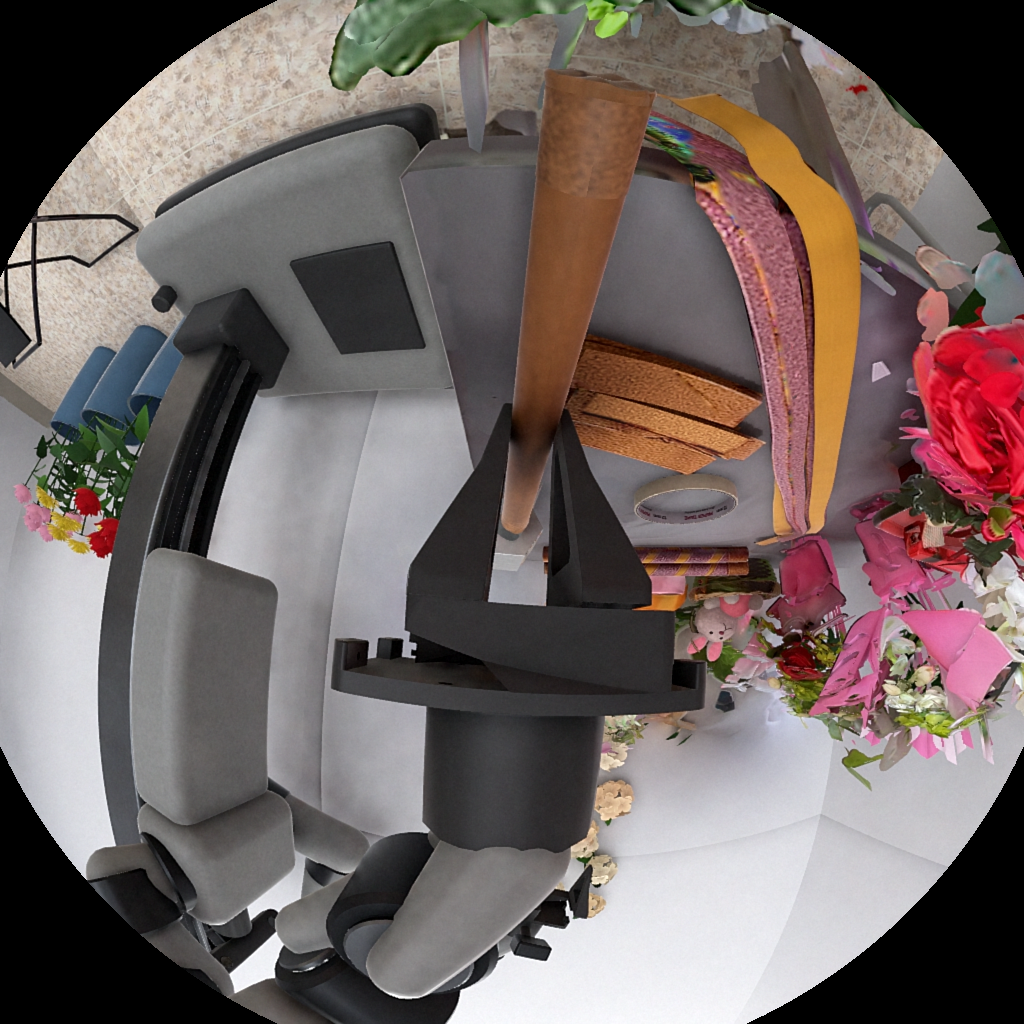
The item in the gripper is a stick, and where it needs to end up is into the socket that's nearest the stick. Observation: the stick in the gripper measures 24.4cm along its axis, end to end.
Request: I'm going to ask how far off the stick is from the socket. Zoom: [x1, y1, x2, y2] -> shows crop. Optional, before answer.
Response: [480, 480, 580, 580]
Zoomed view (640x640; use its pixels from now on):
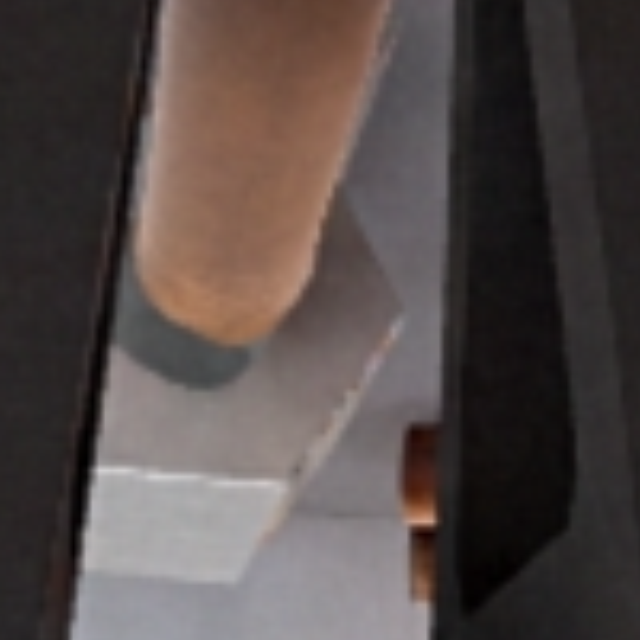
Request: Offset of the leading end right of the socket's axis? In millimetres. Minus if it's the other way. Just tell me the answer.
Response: 2.4
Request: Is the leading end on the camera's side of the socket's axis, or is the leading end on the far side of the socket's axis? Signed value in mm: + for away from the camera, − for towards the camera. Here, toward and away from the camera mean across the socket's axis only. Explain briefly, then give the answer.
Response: Leading end at [224, 257], socket at [191, 294]
Gap along the axis ≈ 2.4 mm
Pushed straight in, it lands at [222, 264]
Its miss has a component of 36.7 px away from the camera
Scale that way ≈ 8.95 px/mm
Offset = 36.7 / 8.95 = 4.1 mm
Answer: 4.1
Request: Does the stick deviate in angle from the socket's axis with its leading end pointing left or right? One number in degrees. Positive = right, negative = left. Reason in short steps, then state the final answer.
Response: Leading end at [224, 257]
50 mm back along its center line: [257, 91]
If it were straight, that would be at [269, 90]
The difference has a component of 11.4 px left
At about 11.48 px/mm, that's 11.4 / 11.48 = 1.0 mm
Its tail end leans asin(1.0 / 50) = 1° that way, so its leading end points right
Answer: 1
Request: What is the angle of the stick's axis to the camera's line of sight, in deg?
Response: 17 deg
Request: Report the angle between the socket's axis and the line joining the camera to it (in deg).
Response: 17 deg
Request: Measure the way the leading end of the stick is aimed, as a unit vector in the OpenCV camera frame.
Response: [-0.05, 0.31, 0.95]
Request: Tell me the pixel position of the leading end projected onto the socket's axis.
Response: [192, 287]
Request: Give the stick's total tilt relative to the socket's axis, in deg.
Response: 1 deg
